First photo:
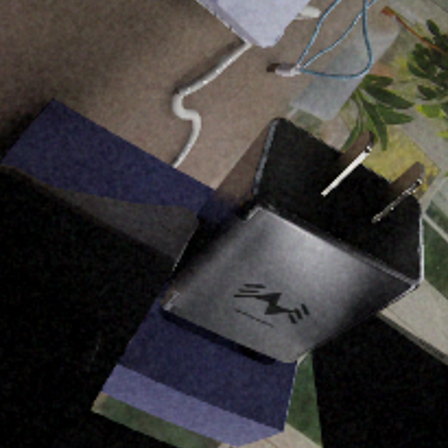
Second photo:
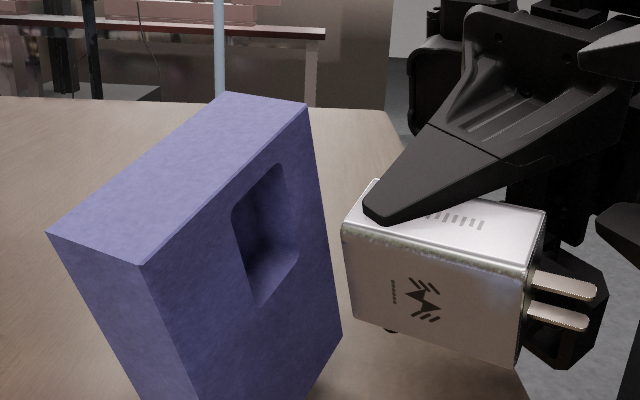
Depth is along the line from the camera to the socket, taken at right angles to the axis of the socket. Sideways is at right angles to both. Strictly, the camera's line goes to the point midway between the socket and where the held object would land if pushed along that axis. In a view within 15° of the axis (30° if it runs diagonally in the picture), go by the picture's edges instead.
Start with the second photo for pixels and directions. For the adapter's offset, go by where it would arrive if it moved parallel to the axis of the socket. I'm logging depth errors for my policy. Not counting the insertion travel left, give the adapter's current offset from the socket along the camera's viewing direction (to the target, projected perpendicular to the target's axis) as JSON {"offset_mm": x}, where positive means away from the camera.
{"offset_mm": 13.2}

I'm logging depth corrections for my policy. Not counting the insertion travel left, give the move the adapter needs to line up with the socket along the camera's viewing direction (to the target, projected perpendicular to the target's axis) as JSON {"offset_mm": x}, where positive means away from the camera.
{"offset_mm": -13.2}

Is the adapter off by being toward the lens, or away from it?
Away from the lens, 13.2 mm.

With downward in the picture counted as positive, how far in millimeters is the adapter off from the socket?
-4.7 mm

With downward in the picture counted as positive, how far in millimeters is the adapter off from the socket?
-4.7 mm

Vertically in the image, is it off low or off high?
High
